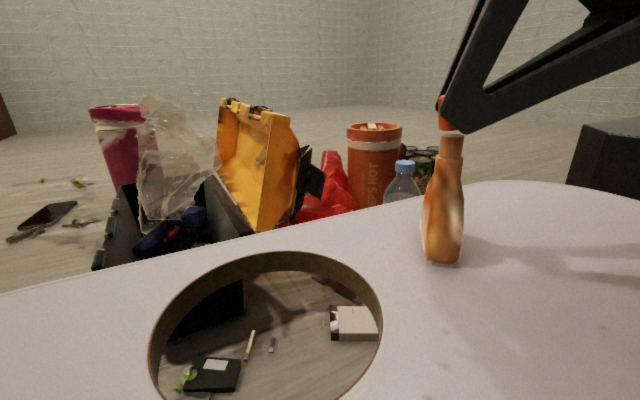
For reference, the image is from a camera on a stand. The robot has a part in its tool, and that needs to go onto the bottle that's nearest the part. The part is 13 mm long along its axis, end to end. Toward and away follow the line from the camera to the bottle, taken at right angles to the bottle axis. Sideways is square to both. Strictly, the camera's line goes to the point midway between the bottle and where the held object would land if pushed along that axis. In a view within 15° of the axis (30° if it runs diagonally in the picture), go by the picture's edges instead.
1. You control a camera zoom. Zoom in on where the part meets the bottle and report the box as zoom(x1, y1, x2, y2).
zoom(390, 90, 490, 190)
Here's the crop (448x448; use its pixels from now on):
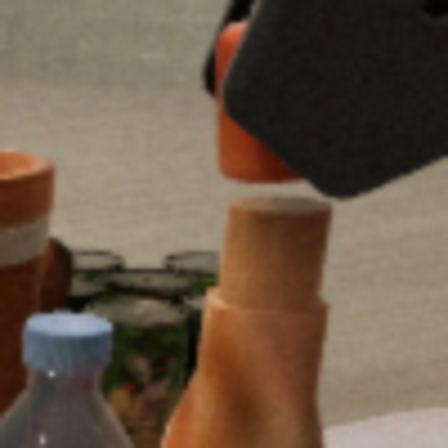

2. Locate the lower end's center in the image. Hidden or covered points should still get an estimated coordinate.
(291, 170)

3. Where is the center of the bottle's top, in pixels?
(280, 203)

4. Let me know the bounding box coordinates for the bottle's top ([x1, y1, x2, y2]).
[229, 195, 333, 212]

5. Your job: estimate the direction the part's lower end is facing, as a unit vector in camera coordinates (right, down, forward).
[0.17, 0.91, 0.36]

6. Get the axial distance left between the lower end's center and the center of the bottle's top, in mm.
3.8

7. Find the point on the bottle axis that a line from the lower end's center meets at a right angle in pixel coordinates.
(286, 162)

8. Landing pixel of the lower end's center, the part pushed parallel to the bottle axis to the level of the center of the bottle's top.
(285, 212)

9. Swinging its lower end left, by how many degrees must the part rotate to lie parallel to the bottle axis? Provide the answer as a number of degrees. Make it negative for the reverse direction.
+8

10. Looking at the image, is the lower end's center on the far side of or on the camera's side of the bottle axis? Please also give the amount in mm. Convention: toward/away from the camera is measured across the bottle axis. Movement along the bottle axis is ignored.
Can't tell exactly from this view: somewhere between 6.0 mm to the camera's side and 4.0 mm to the far side. A closer look or another angle would help.

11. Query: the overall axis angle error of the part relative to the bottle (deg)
8
